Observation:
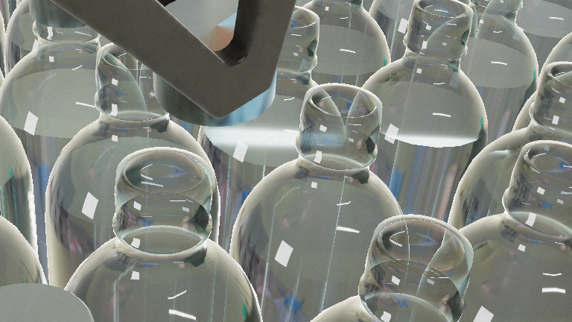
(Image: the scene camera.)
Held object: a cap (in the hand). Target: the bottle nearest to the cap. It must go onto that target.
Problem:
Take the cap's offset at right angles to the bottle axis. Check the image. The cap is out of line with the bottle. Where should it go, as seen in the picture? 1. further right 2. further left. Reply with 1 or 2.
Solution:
2

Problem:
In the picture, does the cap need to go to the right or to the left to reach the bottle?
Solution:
It needs to go to the left.

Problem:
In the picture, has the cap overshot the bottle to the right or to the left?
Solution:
It has overshot to the right.

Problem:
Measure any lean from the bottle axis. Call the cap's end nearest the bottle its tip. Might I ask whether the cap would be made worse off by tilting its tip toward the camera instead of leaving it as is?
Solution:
No

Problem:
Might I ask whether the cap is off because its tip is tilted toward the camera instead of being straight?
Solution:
No

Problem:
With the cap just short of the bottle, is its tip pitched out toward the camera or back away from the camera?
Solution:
Back away from the camera

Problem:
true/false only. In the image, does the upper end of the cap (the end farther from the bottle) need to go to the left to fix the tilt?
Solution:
false

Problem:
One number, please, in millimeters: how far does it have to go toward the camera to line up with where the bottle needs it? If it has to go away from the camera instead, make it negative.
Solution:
-9.7 mm

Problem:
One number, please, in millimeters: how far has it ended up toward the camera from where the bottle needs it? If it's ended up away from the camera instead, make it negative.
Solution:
+9.7 mm
